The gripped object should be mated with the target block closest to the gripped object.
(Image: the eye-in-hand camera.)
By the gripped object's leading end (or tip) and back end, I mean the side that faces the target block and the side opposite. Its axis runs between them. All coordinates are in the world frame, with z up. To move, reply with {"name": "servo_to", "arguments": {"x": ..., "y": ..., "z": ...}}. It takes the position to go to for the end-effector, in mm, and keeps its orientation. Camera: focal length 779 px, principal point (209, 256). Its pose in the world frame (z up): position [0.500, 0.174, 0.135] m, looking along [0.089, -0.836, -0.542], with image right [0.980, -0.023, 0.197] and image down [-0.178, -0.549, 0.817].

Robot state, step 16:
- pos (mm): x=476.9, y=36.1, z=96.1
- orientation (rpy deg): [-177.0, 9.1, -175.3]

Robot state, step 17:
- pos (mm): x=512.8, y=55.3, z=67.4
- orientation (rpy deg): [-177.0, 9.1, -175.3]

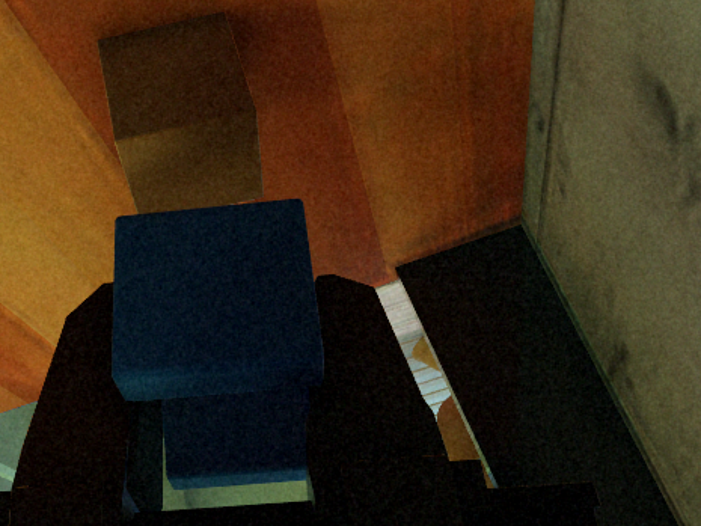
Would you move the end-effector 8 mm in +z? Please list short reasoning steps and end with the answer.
Now at x=512.8, y=55.3, z=67.4
Move by x=0.0, y=0.0, z=8.0
x: 512.8 + 0.0 = 512.8
y: 55.3 + 0.0 = 55.3
z: 67.4 + 8.0 = 75.4
Final answer: {"name": "servo_to", "arguments": {"x": 512.8, "y": 55.3, "z": 75.4}}
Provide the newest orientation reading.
[-177.0, 9.1, -175.3]
